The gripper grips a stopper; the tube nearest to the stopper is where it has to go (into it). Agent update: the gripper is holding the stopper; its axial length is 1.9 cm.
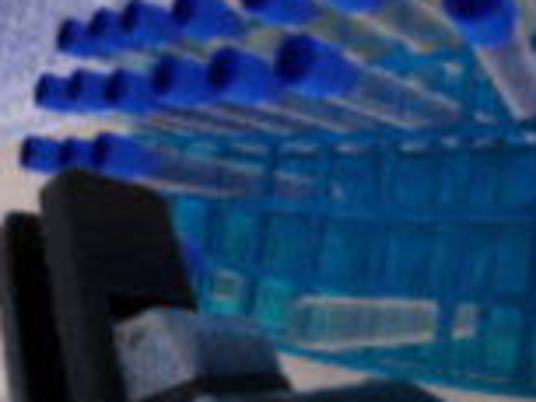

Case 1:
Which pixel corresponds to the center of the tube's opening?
[306, 323]
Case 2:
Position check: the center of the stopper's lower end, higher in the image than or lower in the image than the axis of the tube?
Higher
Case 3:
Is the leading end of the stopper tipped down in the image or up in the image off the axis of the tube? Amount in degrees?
Hard to tell from this view: somewhere between 7° down and 37° down. I'd look again from closer, or from another side.
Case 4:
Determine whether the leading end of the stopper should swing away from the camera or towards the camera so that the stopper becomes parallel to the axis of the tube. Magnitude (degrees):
Can't tell exactly from this view: probably between 3° towards and 28° away. I'd look again from closer, or from another side.
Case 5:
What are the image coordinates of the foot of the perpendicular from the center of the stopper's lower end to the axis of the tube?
[188, 319]
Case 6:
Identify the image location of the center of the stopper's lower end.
[184, 267]
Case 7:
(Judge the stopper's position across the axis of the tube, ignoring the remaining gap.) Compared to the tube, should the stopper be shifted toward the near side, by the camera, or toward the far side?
Toward the near side, 2.5 mm.
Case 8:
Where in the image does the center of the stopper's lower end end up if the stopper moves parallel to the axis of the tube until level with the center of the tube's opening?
[300, 280]
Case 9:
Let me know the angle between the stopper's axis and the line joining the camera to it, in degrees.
55
